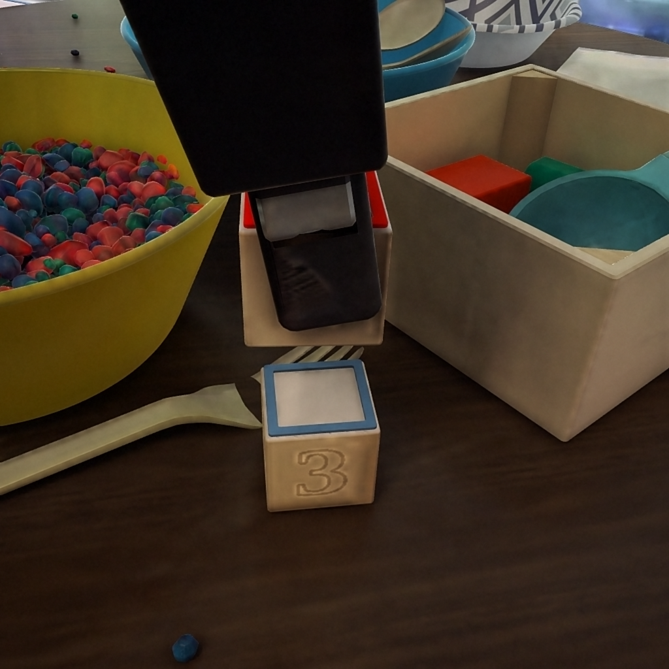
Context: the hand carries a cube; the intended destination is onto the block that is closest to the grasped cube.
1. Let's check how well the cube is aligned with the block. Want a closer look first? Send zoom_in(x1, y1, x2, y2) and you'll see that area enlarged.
zoom_in(170, 220, 550, 600)
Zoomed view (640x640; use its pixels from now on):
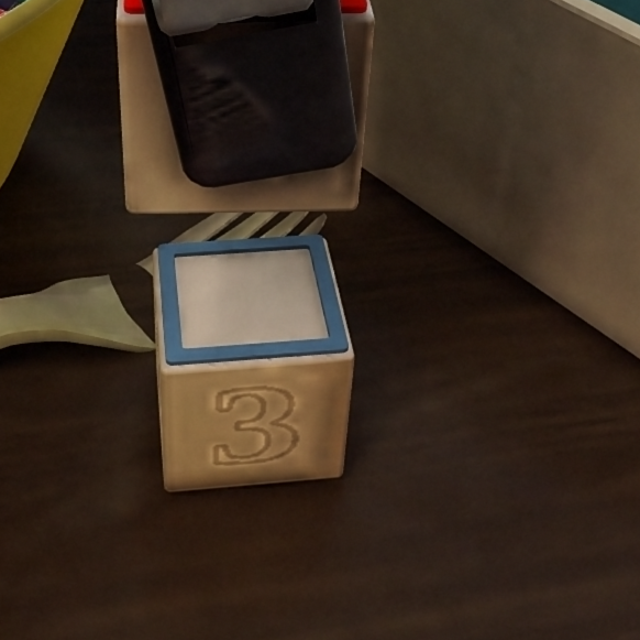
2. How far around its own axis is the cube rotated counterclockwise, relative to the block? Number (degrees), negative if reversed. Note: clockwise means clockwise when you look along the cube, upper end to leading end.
-3
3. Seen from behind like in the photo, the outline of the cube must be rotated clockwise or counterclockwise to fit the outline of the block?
counterclockwise
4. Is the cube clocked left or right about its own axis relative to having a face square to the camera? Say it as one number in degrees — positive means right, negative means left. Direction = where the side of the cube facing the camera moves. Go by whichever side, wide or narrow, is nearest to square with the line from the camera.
3
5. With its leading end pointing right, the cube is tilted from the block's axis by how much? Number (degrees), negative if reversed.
0
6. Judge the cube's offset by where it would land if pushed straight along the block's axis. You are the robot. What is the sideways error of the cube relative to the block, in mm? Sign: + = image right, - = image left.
-2.1 mm
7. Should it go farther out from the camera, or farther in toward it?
Farther out from the camera, 8.6 mm.
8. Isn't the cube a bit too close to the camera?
Yes
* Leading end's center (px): (237, 148)
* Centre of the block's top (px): (249, 293)
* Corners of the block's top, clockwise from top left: (155, 243), (322, 233), (351, 349), (165, 362)
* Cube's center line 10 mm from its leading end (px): (238, 87)
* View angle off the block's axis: 48 degrees
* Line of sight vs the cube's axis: 55 degrees
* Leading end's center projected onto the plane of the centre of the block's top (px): (235, 330)
